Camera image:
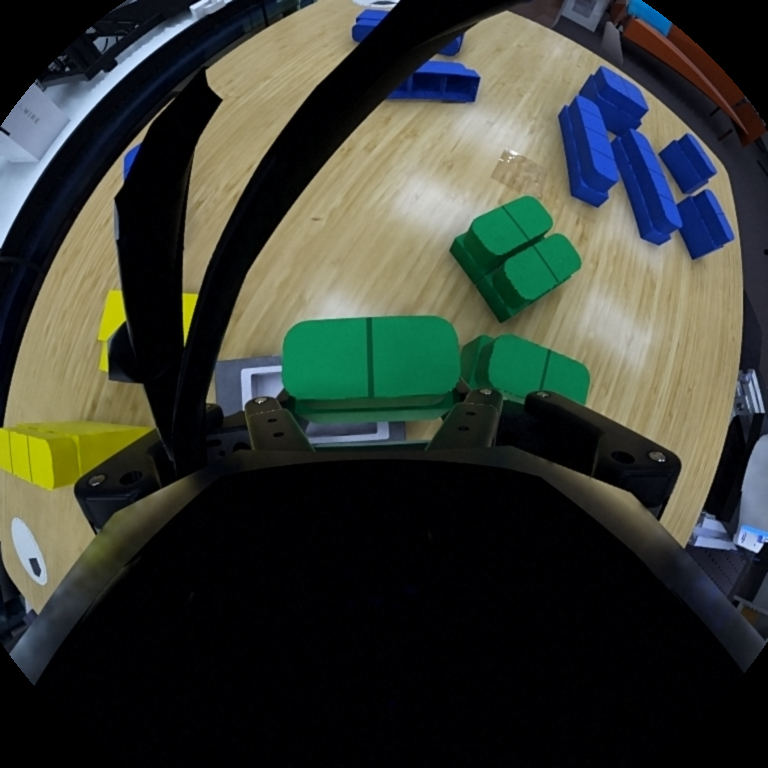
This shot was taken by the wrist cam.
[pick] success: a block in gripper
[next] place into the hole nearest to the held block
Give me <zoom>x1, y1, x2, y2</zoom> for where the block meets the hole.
<zoom>160, 110, 630, 580</zoom>
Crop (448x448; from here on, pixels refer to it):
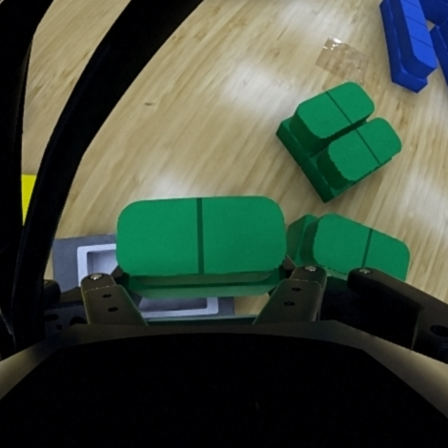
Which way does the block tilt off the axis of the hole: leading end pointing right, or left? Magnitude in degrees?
right, 1°
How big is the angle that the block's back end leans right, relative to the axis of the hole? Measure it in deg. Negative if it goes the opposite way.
-1
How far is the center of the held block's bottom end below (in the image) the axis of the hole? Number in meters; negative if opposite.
-0.0063
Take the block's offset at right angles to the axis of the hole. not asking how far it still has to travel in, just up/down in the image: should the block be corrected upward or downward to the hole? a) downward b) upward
a
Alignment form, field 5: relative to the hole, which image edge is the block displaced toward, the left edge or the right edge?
Right edge
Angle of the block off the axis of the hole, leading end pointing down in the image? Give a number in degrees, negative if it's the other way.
10
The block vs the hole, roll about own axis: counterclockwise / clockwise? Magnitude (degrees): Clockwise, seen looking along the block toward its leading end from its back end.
clockwise, 2°
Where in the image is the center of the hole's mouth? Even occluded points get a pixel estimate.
[144, 279]
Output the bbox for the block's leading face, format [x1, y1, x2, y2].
[146, 237, 265, 299]
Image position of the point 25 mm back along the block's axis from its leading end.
[203, 257]
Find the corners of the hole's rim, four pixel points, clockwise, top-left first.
[86, 251], [203, 242], [207, 308], [90, 314]
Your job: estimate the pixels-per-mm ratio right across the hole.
1.7
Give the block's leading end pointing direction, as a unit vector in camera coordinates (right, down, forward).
[0.00, 0.22, 0.98]
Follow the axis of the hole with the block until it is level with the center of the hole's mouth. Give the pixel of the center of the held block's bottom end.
[204, 268]
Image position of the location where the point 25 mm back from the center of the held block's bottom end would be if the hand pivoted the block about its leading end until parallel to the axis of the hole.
[204, 266]
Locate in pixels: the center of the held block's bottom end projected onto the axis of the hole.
[141, 279]
